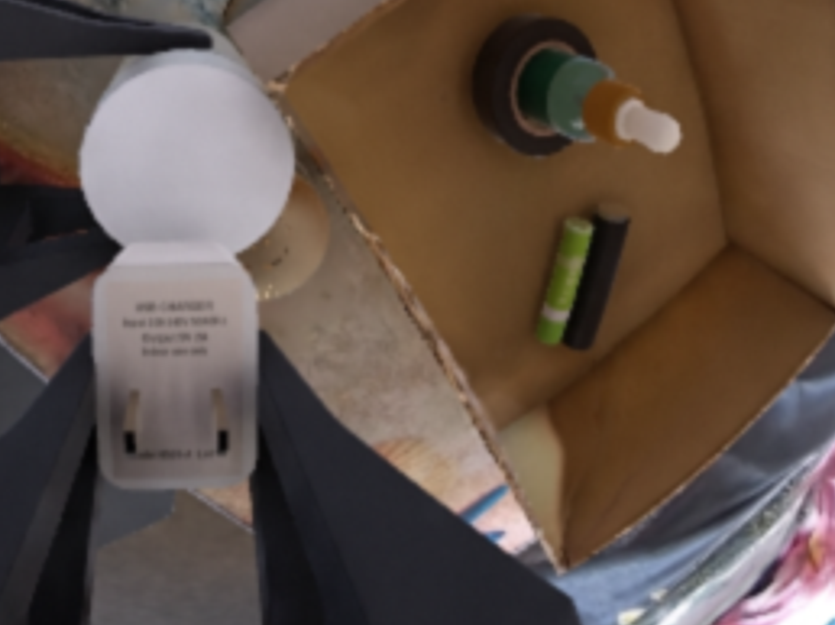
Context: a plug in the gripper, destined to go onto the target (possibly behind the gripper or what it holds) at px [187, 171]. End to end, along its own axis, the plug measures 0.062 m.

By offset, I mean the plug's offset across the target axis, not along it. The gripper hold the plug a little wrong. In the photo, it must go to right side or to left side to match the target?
Right side
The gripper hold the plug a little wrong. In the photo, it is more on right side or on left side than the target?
Left side
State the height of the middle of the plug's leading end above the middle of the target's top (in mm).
11.5 mm
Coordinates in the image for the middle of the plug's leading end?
[175, 322]
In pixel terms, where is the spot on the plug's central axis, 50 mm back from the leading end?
[175, 388]
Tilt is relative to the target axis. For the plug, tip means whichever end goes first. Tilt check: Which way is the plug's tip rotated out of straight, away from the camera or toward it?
The tip is rotated 22.1° away from the camera.
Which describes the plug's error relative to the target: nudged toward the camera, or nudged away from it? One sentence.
It's nudged away from the camera.
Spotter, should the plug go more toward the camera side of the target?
Yes
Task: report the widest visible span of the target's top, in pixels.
214 px
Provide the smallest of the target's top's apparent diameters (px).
201 px
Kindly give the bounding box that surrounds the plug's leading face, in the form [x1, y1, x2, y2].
[118, 239, 231, 400]
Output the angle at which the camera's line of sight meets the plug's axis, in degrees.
12.1°
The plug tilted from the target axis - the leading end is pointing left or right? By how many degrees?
left, 0.5°
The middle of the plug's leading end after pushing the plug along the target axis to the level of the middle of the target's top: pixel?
[175, 297]
